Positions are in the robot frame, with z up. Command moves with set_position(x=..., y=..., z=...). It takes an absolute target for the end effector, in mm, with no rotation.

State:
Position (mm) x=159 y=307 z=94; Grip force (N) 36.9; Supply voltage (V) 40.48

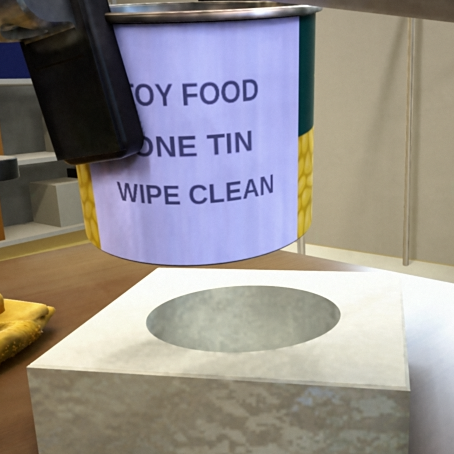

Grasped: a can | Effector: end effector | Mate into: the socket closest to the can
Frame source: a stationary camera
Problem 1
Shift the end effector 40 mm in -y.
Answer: set_position(x=159, y=267, z=94)
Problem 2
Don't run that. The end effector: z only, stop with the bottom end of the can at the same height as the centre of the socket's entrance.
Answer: set_position(x=159, y=307, z=58)
